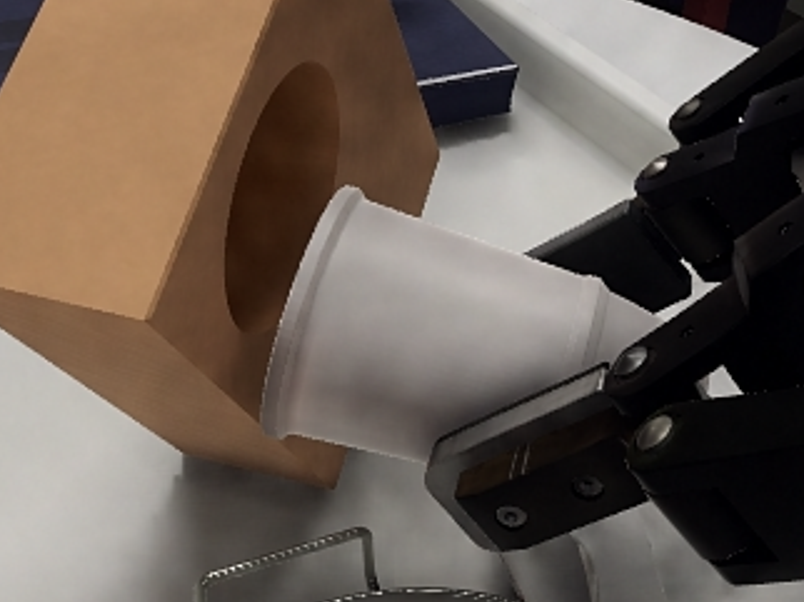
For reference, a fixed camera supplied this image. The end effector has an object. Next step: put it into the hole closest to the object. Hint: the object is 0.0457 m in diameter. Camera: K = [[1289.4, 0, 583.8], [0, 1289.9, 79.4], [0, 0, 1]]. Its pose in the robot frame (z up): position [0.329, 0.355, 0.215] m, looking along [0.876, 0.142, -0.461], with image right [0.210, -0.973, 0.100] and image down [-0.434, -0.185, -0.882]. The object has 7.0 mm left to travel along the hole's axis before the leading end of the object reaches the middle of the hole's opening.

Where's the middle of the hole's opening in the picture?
(287, 197)

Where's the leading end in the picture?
(307, 307)

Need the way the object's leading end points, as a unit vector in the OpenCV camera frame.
[-0.96, -0.28, 0.01]

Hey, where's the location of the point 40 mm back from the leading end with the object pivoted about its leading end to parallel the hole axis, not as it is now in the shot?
(523, 356)

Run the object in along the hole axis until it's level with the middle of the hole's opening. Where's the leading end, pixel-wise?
(271, 299)

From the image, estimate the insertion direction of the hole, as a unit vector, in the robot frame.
[0.00, 1.00, 0.00]

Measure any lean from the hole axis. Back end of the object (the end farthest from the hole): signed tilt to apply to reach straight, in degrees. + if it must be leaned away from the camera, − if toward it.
-8.6°

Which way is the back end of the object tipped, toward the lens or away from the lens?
Away from the lens

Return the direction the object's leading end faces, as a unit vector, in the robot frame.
[-0.08, 0.99, 0.14]

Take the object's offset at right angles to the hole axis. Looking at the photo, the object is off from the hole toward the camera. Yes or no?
No

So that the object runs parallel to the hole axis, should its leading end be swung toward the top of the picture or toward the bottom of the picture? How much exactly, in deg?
down, 3.8°

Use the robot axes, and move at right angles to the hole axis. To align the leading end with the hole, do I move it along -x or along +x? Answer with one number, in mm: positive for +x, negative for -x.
7.3

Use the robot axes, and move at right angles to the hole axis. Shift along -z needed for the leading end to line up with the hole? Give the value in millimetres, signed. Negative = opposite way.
-17.5
